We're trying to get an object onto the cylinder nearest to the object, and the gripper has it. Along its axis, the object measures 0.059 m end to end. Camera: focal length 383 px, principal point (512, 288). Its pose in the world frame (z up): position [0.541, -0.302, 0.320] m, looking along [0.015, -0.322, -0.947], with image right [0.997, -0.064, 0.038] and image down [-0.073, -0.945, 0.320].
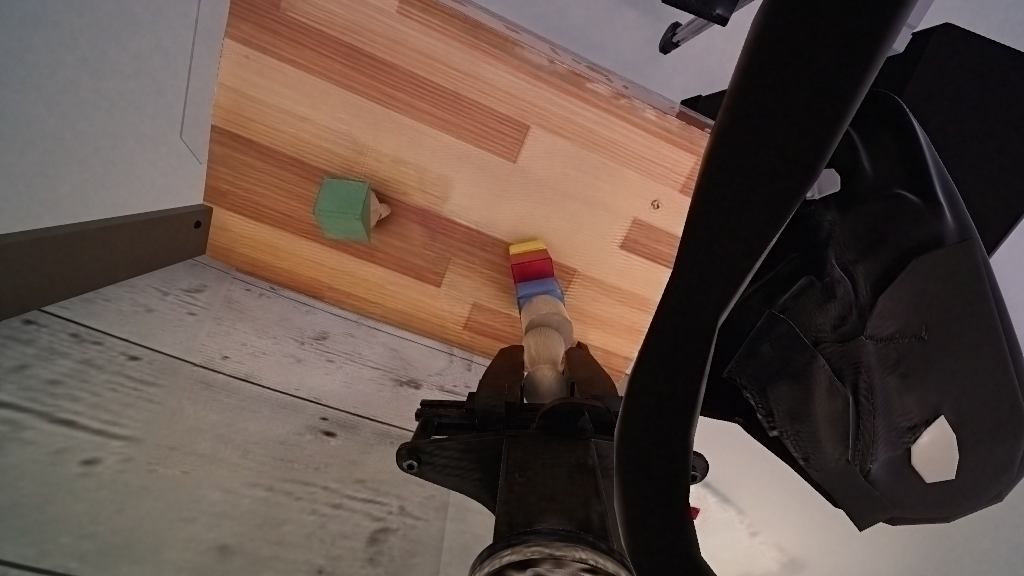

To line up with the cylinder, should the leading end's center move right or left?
right
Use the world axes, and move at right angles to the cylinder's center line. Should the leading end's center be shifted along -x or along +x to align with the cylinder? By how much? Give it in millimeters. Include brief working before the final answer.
Move right ≈ 5.1 mm, along [0.98, 0.20, 0.00]
Move farther from the camera ≈ -4.7 mm, along [0.20, -0.98, 0.00]
x: 5.1 × 0.98 + -4.7 × 0.2 = 4.1 mm
Final answer: +x, 4.1 mm
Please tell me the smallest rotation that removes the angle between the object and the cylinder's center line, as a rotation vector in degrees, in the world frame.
[6, 5, 0]
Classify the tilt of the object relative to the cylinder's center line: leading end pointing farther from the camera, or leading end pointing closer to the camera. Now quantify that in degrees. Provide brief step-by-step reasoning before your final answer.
If it were straight, the object would be seen about 28° from end-on
It's seen about 22° from end-on
Its rear end leans 28 - 22 = 6° closer to the camera, so its leading end points farther from the camera
Final answer: farther, 6°
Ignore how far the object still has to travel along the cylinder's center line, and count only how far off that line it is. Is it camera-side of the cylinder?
No.
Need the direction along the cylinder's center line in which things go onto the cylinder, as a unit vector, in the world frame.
[0.00, 0.00, -1.00]
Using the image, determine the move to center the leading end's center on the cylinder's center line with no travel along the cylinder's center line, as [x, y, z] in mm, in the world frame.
[4.0, 5.6, 0.0]
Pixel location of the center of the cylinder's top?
(548, 334)
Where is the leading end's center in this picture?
(543, 346)
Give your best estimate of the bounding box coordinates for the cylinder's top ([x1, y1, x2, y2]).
[523, 311, 574, 357]
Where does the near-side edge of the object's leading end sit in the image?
(537, 327)
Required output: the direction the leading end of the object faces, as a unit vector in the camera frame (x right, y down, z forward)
[0.06, -0.23, 0.97]
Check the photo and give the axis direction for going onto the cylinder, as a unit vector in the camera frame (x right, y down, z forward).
[-0.04, -0.32, 0.95]
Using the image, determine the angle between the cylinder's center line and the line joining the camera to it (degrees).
27°
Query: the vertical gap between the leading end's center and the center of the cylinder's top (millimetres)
3.3 mm
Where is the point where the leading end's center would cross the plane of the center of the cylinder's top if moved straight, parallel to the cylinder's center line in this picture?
(542, 344)
